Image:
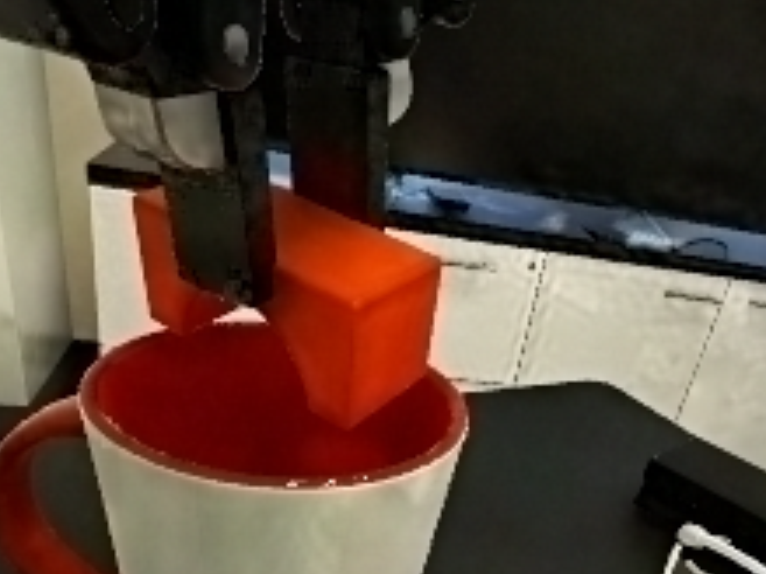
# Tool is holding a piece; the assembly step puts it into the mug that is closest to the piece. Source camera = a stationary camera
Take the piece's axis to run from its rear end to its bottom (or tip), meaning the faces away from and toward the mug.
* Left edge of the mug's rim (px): (99, 370)
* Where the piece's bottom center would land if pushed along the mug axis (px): (285, 385)
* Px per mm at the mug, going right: 4.2
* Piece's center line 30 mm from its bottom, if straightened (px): (293, 216)
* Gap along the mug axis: 10 mm
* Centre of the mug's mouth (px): (286, 384)
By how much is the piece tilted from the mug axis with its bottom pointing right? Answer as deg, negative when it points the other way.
2.7
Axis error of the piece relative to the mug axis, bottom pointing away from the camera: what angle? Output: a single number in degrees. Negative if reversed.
11.3
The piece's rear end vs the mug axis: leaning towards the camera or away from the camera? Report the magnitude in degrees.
Towards, 11.3 deg
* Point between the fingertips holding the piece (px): (290, 268)
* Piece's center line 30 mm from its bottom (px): (286, 225)
